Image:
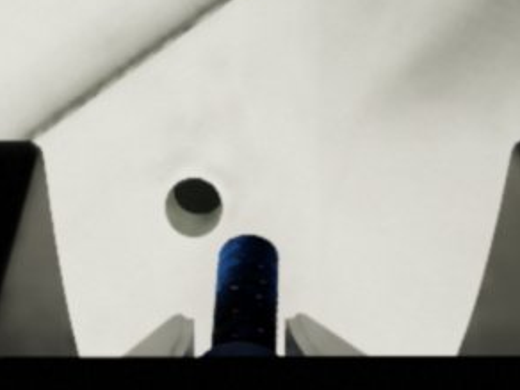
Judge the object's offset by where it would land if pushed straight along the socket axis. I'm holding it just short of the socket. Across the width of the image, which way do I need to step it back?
To the left.
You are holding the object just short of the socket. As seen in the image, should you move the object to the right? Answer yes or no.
No
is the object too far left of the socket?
no
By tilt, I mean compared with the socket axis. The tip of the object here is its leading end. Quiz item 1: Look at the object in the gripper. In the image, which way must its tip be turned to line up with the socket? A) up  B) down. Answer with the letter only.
B
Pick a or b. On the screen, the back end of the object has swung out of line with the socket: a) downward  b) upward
a
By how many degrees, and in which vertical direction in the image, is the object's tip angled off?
28° up
